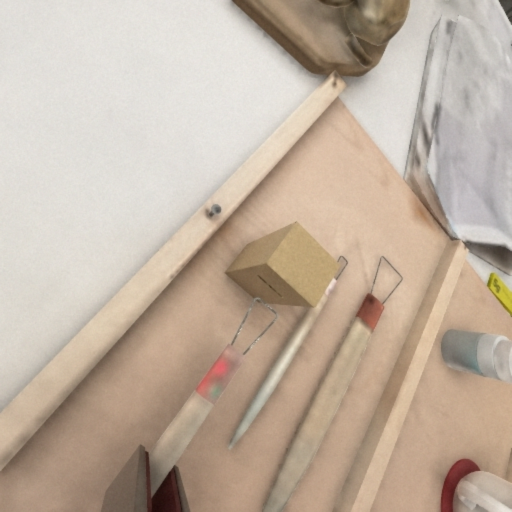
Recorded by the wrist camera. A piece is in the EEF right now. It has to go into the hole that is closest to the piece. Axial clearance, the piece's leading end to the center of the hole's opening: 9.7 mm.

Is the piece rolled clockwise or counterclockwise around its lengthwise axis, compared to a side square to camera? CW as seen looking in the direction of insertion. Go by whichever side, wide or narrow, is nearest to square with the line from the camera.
clockwise
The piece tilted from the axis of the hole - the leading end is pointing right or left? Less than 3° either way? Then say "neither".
neither
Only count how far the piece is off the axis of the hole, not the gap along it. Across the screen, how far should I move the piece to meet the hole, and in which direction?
6.0 mm to the left
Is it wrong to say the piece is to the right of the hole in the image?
No
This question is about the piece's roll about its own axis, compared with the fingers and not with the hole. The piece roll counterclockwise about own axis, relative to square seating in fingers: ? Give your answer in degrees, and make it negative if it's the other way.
1
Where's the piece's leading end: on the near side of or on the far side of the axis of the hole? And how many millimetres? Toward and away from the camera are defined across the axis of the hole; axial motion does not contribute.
Hard to tell from this view: somewhere between 1.0 mm to the near side and 9.0 mm to the far side. I'd look again from closer, or from another side.
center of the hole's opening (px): (270, 286)
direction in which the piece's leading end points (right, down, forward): [0.58, -0.74, 0.34]
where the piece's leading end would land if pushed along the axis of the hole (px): (276, 294)
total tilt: 1°
